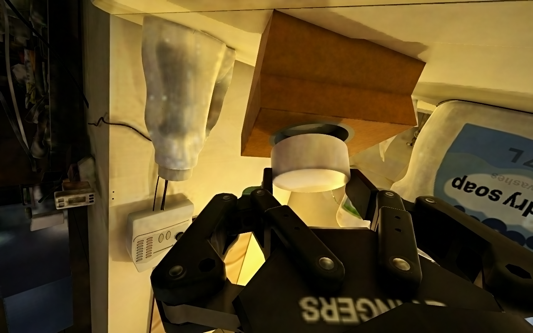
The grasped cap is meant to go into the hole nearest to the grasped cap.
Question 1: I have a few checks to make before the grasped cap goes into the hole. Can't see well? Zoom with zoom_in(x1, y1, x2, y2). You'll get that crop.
zoom_in(200, 70, 370, 240)
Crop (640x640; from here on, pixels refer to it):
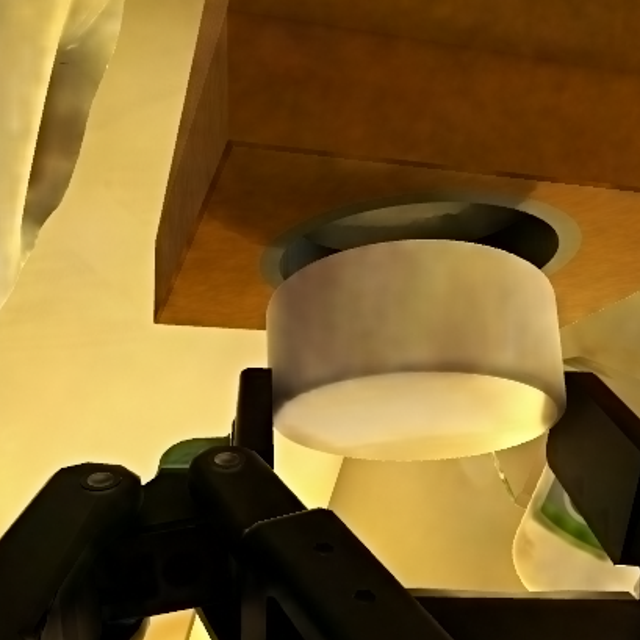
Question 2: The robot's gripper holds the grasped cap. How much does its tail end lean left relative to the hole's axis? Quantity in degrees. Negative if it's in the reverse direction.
+0.4
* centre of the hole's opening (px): [414, 263]
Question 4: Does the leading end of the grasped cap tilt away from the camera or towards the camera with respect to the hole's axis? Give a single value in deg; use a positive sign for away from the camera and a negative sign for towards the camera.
+8.4
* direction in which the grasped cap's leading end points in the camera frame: [0.02, -0.92, 0.39]
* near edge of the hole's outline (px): [411, 204]
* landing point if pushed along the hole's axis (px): [401, 244]
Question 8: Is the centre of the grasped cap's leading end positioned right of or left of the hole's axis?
left
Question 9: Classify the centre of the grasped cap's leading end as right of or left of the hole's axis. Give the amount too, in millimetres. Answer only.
3 mm left
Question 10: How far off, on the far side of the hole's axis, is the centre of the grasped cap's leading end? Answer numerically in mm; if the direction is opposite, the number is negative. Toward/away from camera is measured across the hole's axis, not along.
-12
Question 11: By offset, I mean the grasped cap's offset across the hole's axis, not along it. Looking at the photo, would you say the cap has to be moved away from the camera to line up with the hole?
Yes
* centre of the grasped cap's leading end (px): [405, 309]
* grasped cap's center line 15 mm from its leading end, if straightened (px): [410, 375]
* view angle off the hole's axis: 68.8°
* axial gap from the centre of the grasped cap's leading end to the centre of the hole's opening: 15 mm
